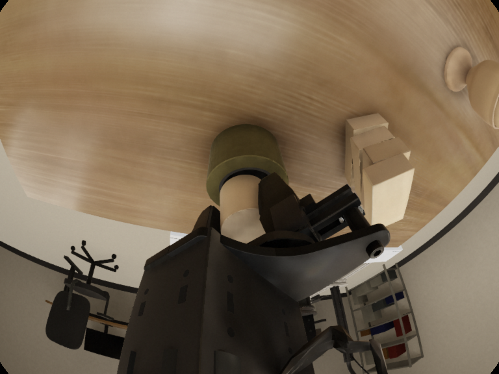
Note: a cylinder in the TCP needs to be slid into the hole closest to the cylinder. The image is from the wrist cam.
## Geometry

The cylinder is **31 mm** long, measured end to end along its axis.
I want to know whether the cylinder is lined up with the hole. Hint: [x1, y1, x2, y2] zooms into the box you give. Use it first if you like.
[190, 140, 310, 260]
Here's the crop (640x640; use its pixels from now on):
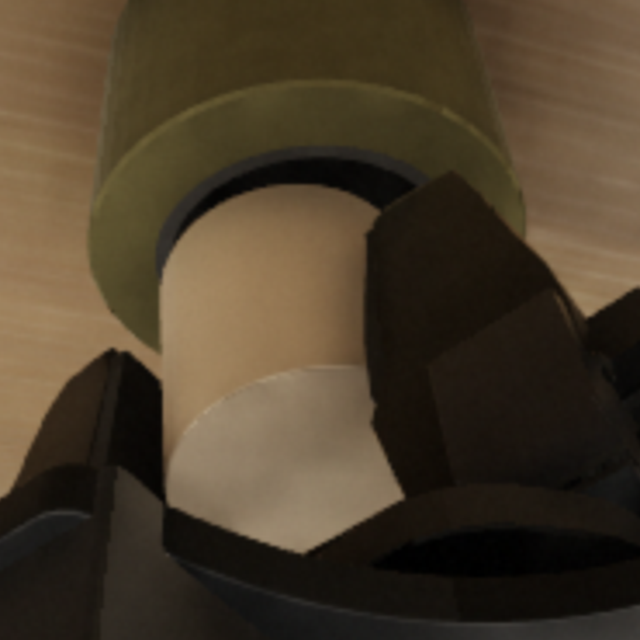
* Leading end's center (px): (286, 287)
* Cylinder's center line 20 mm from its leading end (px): (304, 405)
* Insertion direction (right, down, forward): [-0.07, -0.72, 0.69]
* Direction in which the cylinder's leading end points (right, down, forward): [-0.12, -0.57, 0.82]
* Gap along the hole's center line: 4.2 mm
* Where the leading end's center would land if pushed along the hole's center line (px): (284, 260)
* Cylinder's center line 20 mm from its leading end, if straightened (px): (295, 431)

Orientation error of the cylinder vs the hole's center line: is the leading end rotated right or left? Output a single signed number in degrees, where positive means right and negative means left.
-3

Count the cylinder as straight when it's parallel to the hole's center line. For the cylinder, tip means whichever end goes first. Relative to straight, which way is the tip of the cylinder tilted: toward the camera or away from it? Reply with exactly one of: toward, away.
away

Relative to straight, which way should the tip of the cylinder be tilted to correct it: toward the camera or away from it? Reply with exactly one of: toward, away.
toward

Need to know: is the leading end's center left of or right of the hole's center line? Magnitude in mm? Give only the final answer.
2.9 mm left

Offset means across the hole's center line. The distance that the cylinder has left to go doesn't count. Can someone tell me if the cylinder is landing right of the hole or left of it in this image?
It's landing left of it.
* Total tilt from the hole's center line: 12 degrees
